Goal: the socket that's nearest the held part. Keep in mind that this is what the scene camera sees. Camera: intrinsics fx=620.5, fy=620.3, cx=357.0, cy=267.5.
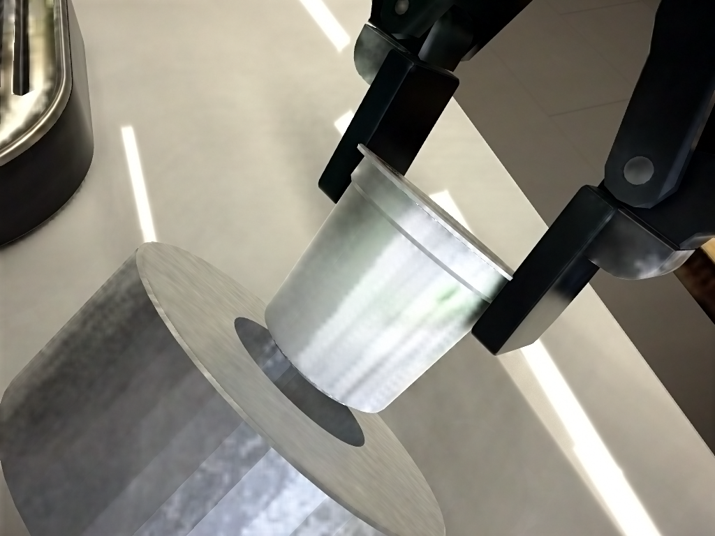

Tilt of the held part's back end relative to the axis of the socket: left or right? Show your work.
Leading end at [321, 361]
30 mm back along its center line: [404, 265]
If it were straight, that would be at [410, 269]
The difference has a component of 7.0 px left
At about 4.36 px/mm, that's 7.0 / 4.36 = 1.6 mm
Its back end leans asin(1.6 / 30) = 3° that way, so its leading end points right
Answer: left

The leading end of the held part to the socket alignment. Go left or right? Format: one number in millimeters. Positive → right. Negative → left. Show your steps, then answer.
Leading end at [321, 361], socket at [300, 379]
Gap along the axis ≈ 6.3 mm
Pushed straight in, it lands at [302, 380]
Its miss has a component of 2.1 px right
Scale that way ≈ 4.27 px/mm
Offset = 2.1 / 4.27 = 0.5 mm
Answer: -0.5

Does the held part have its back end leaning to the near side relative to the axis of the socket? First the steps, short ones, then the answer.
If it were straight, the held part would be seen about 80° from end-on
It's seen about 71° from end-on
Its back end leans 80 - 71 = 9° to the near side, so its leading end points to the far side
Answer: yes
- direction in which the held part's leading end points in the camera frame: [-0.64, 0.75, 0.18]
